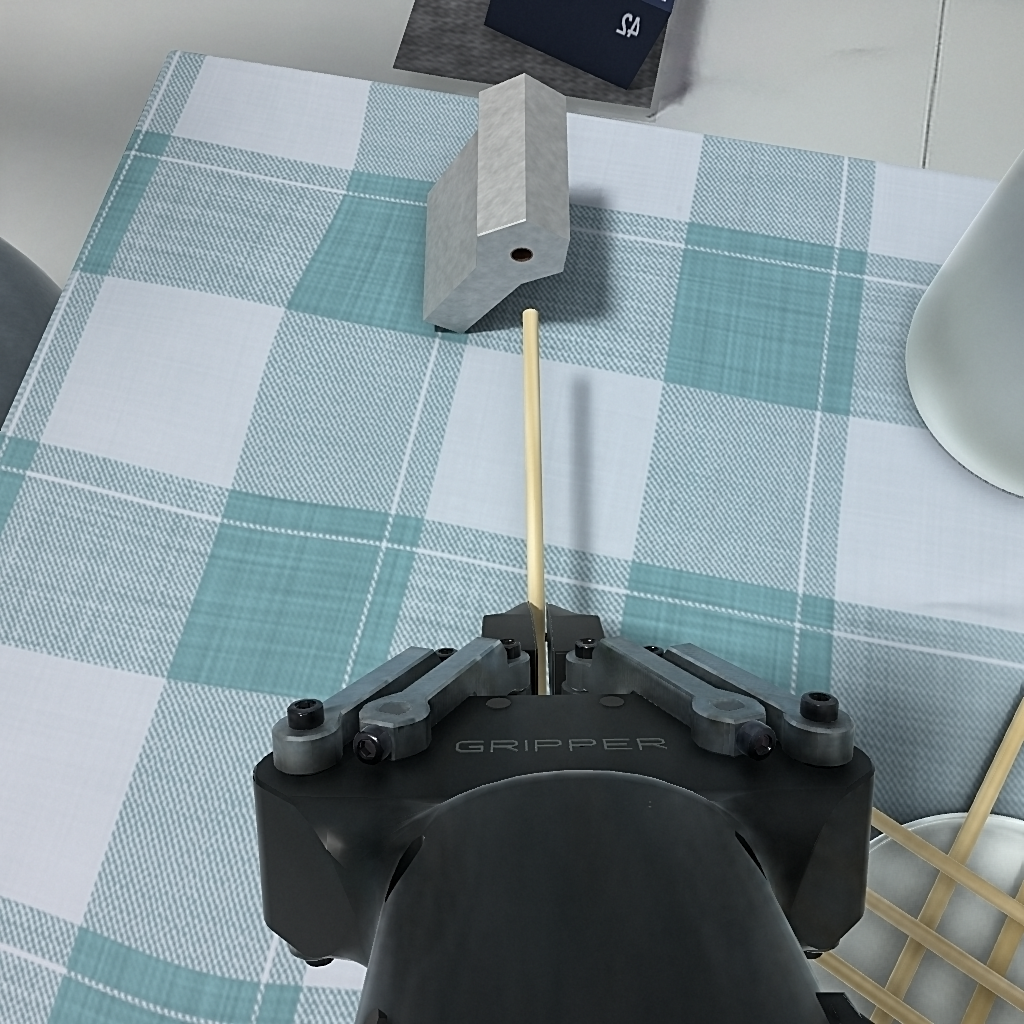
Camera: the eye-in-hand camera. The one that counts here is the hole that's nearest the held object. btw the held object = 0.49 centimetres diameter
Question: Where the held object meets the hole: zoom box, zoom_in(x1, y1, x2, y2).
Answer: zoom_in(430, 240, 640, 450)
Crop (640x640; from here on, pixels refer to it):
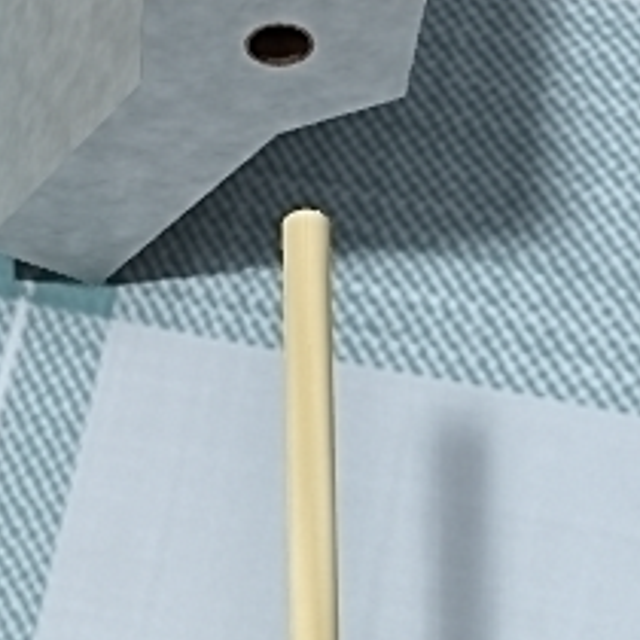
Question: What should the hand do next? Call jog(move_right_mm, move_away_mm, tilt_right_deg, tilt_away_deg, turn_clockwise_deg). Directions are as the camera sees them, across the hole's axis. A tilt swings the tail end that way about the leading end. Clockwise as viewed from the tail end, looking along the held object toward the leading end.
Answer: jog(-2.7, 4.7, -1, -5, 0)
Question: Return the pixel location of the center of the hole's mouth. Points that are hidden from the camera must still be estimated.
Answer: (279, 45)
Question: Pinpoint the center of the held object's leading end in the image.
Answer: (306, 218)
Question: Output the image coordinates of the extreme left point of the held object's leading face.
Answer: (282, 219)
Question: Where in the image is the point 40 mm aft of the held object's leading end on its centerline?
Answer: (313, 577)
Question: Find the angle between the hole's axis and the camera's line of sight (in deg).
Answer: 54°
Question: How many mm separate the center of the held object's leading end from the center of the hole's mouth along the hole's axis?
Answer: 25.1 mm
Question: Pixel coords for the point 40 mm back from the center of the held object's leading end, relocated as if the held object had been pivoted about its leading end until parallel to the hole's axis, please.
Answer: (309, 564)
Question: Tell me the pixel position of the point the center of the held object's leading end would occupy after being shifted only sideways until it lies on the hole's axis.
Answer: (280, 242)
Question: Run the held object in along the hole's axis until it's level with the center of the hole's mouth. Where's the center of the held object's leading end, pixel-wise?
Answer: (304, 18)
